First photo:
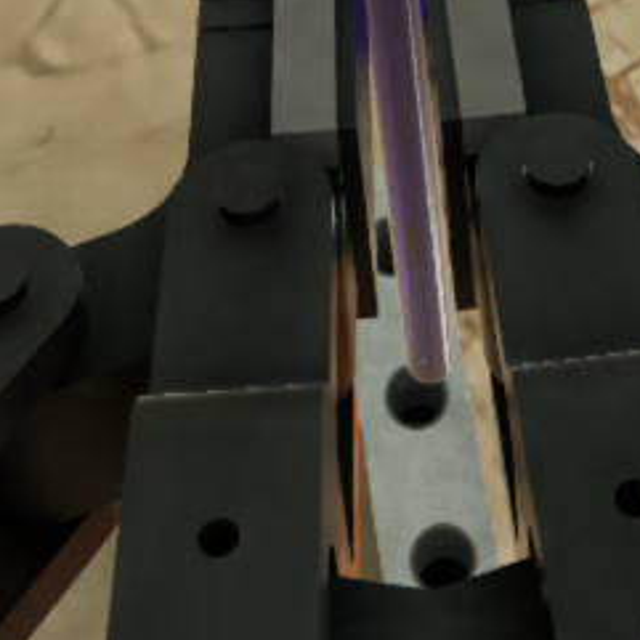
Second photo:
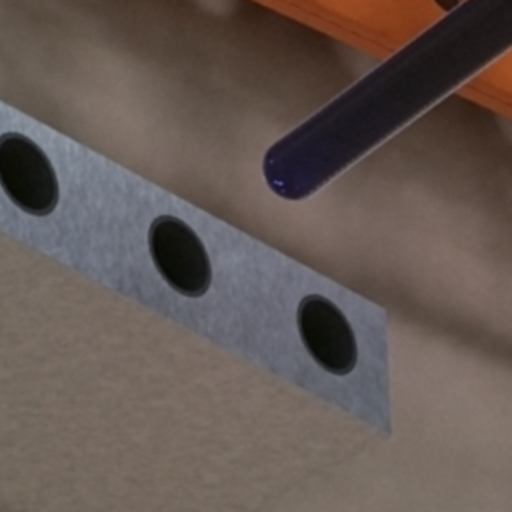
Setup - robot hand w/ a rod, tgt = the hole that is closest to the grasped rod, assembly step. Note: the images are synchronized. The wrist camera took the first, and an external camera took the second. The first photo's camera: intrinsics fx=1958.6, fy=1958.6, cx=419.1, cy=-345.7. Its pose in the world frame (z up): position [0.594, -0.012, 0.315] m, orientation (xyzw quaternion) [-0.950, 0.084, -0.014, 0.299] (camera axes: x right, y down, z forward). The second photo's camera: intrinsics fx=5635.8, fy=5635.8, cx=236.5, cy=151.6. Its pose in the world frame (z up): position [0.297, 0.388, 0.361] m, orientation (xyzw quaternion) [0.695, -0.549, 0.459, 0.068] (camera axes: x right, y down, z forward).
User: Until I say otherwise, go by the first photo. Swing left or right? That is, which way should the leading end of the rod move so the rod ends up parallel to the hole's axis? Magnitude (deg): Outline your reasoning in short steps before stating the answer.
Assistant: Leading end at [430, 366]
50 mm back along its center line: [411, 183]
If it were straight, that would be at [422, 242]
The difference has a component of 10.8 px left
At about 9.04 px/mm, that's 10.8 / 9.04 = 1.2 mm
Its back end leans asin(1.2 / 50) = 1° that way, so its leading end points right
Answer: left, 1 degree
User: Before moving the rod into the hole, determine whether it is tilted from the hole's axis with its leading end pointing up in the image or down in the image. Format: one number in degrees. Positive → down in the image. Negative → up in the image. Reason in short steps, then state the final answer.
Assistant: Leading end at [430, 366]
50 mm back along its center line: [411, 183]
If it were straight, that would be at [422, 242]
The difference has a component of 60.9 px up in the image
At about 8.89 px/mm, that's 60.9 / 8.89 = 6.9 mm
Its back end leans asin(6.9 / 50) = 8° that way, so its leading end points down in the image
Answer: 8
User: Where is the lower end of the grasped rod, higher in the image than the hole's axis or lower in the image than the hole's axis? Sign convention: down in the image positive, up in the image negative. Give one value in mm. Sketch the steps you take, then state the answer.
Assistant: Leading end at [430, 366], hole at [416, 396]
Gap along the axis ≈ 13.1 mm
Pushed straight in, it lands at [432, 392]
Its miss has a component of 3.1 px up in the image
Scale that way ≈ 7.63 px/mm
Offset = 3.1 / 7.63 = 0.4 mm
Answer: -0.4
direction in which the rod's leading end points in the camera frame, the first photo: [0.05, 0.68, 0.73]
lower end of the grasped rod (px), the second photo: [274, 182]
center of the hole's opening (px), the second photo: [179, 256]
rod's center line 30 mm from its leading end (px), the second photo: [472, 35]
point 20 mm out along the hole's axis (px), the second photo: [327, 172]
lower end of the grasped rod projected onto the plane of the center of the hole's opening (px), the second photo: [179, 237]
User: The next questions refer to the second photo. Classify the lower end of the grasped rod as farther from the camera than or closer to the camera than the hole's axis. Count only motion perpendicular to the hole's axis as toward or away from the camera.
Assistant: farther
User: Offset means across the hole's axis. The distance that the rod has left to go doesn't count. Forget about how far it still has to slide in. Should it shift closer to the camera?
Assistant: Yes
